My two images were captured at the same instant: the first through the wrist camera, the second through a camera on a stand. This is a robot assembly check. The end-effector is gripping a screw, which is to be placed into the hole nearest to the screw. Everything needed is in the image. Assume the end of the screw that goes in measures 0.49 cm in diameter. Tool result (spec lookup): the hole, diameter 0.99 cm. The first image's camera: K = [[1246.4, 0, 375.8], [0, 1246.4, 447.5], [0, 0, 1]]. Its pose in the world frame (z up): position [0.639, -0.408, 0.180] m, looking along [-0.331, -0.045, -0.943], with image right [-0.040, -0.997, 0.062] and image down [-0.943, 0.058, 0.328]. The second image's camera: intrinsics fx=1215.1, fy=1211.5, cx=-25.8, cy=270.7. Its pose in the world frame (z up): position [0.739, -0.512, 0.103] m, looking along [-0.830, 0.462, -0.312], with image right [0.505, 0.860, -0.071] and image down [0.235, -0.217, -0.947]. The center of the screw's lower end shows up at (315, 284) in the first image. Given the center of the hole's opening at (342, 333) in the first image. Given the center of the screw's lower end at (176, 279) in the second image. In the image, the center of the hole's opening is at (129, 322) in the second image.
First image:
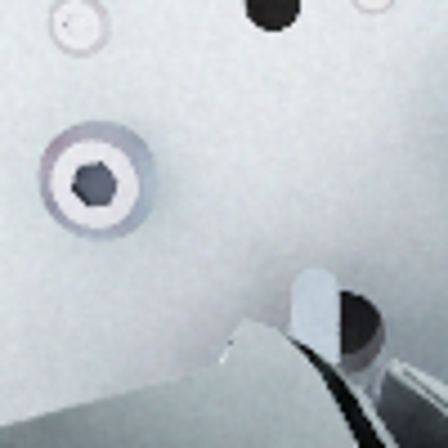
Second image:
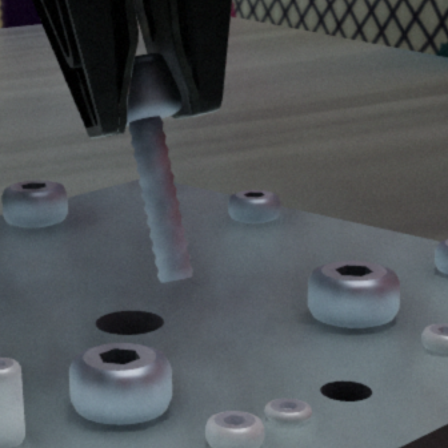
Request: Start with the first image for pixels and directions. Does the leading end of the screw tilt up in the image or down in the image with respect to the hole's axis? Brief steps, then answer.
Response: Leading end at (315, 284)
10 mm back along its center line: (314, 336)
If it were straight, that would be at (317, 305)
The difference has a component of 32.6 px down in the image
At about 9.7 px/mm, that's 32.6 / 9.7 = 3.4 mm
Its tail end leans asin(3.4 / 10) = 20° that way, so its leading end points up in the image
Answer: Up
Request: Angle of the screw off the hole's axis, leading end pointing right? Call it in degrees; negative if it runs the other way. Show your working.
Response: Leading end at (315, 284)
10 mm back along its center line: (314, 336)
If it were straight, that would be at (317, 305)
The difference has a component of 3.5 px left
At about 9.92 px/mm, that's 3.5 / 9.92 = 0.4 mm
Its tail end leans asin(0.4 / 10) = 2° that way, so its leading end points right
Answer: +2
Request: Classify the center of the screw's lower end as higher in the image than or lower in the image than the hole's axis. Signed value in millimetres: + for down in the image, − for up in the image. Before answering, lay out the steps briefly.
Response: Leading end at (315, 284), hole at (342, 333)
Gap along the axis ≈ 7.9 mm
Pushed straight in, it lands at (314, 270)
Its miss has a component of 63.5 px up in the image
Scale that way ≈ 8.56 px/mm
Offset = 63.5 / 8.56 = 7.4 mm
Answer: -7.4
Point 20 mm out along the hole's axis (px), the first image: (349, 381)
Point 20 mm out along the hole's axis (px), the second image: (125, 190)
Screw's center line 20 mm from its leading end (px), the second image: (148, 140)
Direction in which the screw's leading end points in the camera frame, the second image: [0.19, 0.98, -0.01]
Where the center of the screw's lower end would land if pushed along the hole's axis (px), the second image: (177, 332)
